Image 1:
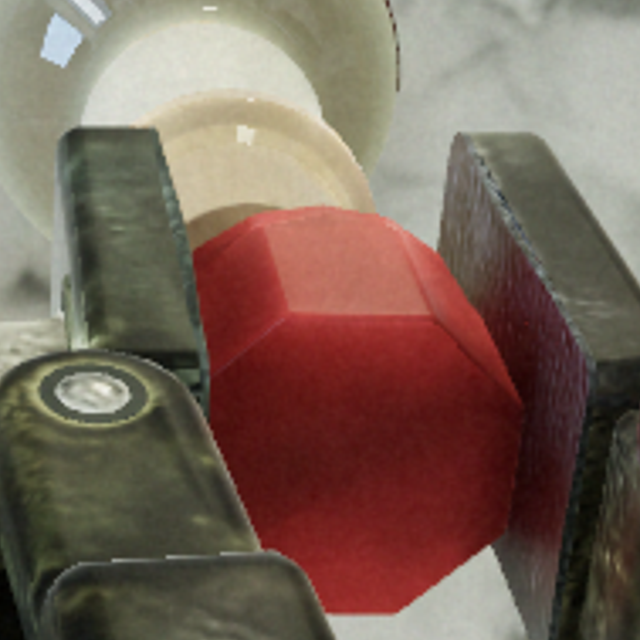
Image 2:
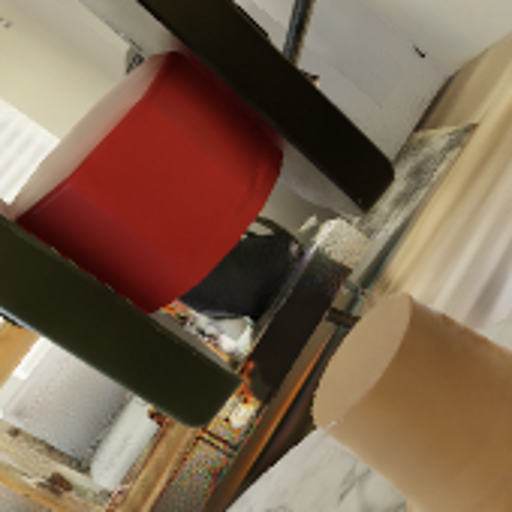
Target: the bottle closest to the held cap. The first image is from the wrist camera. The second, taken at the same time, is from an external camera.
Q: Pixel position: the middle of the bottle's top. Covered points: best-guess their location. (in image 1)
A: [246, 309]
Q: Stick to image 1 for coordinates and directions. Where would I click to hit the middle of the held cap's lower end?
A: [305, 356]
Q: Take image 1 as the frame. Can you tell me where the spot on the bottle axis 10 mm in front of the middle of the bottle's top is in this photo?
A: [258, 350]
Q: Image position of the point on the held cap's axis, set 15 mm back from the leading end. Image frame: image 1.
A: [343, 474]
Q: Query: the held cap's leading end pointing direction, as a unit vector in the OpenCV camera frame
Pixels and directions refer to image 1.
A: [-0.07, -0.45, 0.89]
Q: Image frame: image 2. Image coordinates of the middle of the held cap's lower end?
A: [203, 226]
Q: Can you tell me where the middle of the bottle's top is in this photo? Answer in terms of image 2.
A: [360, 356]
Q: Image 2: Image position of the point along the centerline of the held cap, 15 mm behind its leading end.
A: [87, 132]
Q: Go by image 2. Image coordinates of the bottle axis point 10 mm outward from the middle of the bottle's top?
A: [288, 307]
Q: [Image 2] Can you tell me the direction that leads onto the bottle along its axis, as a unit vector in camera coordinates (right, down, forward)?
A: [0.74, 0.59, 0.34]
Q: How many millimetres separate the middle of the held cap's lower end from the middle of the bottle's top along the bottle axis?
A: 21.9 mm
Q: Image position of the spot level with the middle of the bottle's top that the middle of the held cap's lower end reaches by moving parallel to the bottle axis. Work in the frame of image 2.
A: [361, 336]
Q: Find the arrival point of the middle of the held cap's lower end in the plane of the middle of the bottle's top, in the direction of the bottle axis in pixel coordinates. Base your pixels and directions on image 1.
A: [275, 266]
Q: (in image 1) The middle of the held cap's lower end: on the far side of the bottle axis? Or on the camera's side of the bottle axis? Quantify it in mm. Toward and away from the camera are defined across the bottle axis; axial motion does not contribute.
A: camera's side, 2.8 mm
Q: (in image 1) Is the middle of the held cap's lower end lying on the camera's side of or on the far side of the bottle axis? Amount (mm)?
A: camera's side, 2.8 mm
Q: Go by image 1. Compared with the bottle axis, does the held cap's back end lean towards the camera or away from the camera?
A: away
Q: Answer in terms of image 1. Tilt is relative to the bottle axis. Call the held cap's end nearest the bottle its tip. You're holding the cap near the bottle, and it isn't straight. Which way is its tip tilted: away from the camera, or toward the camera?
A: toward
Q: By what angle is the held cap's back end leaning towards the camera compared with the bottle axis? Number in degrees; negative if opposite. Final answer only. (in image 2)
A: +11
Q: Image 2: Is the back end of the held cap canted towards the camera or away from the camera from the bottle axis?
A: towards
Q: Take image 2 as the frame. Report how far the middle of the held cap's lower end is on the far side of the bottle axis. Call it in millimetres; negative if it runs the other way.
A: +3.8
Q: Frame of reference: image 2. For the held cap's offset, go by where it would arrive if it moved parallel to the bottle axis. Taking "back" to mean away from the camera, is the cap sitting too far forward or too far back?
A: too far back
